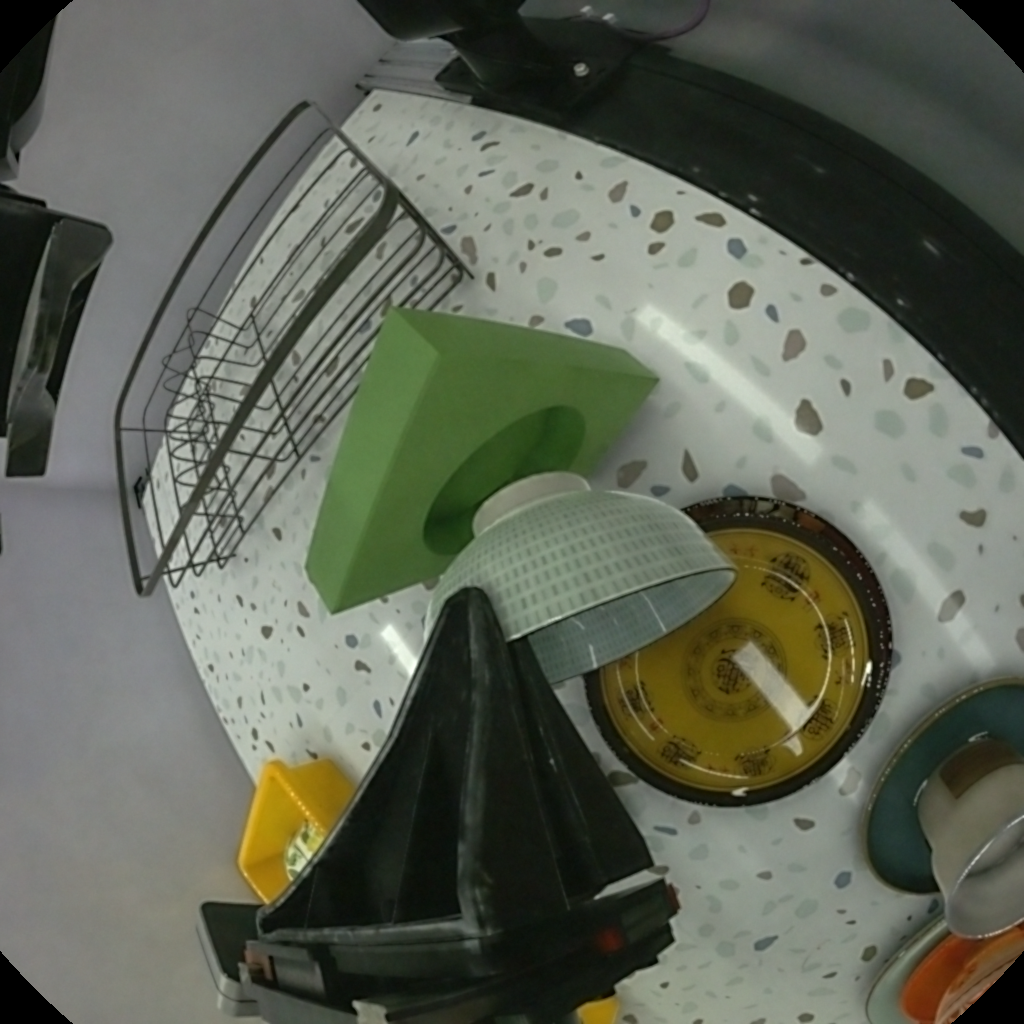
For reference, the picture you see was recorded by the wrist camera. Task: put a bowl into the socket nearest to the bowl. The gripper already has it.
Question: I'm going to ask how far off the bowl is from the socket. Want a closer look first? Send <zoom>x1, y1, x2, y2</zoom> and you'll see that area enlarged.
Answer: <zoom>290, 280, 710, 700</zoom>
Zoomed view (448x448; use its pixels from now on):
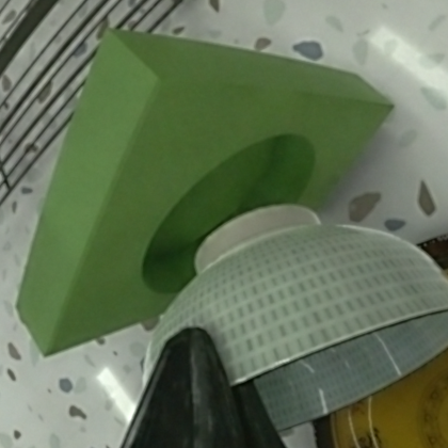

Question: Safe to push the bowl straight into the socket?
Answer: No. Tilt the bowl's back end 17° right and 10° farther from the camera, pivoting on its leading end. Then push it straight in.
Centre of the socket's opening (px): [234, 220]
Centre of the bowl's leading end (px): [257, 245]
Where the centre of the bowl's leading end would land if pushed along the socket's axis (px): [234, 219]
